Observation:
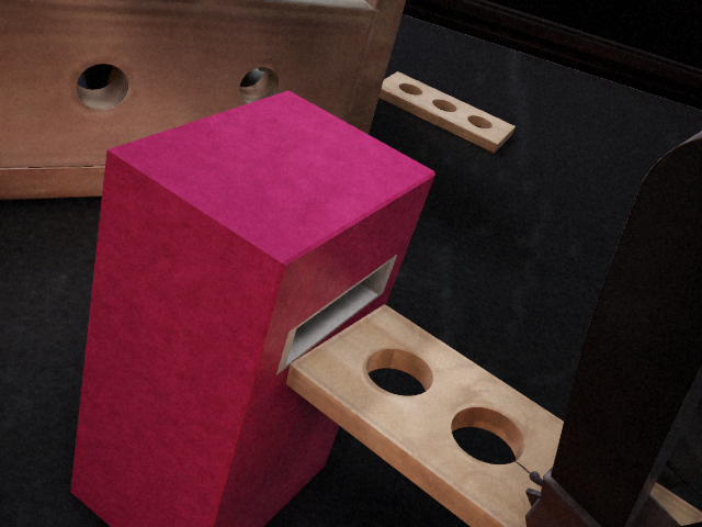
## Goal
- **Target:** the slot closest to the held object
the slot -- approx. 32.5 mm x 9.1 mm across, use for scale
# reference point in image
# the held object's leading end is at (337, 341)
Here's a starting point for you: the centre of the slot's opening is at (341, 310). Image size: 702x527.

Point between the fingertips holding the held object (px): (574, 510)
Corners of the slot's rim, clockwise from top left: (296, 328), (390, 260), (378, 295), (285, 366)
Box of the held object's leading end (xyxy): [284, 303, 384, 383]
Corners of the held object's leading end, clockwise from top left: (288, 362), (384, 303), (379, 323), (284, 383)
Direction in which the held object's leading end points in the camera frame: [-0.75, -0.48, 0.45]
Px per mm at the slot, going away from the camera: 1.6
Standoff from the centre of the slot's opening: 1.9 mm
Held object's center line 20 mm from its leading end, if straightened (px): (423, 399)
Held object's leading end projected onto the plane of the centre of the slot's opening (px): (329, 336)
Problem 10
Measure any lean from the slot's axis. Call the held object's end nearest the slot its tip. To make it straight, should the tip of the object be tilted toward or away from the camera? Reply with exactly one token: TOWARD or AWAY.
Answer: TOWARD
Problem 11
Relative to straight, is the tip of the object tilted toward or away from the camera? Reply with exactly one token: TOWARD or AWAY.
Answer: AWAY
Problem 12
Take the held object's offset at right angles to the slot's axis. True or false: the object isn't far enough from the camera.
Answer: False
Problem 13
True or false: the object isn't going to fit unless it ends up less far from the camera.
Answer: True
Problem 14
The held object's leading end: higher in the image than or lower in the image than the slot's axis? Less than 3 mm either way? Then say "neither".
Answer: Lower
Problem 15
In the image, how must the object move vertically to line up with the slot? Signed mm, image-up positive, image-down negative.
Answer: +5.4 mm
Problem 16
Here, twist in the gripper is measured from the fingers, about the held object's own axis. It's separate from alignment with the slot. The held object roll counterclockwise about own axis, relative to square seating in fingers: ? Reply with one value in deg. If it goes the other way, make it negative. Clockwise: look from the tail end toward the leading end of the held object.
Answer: 1
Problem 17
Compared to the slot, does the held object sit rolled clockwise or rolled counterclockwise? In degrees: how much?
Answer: 2° counterclockwise
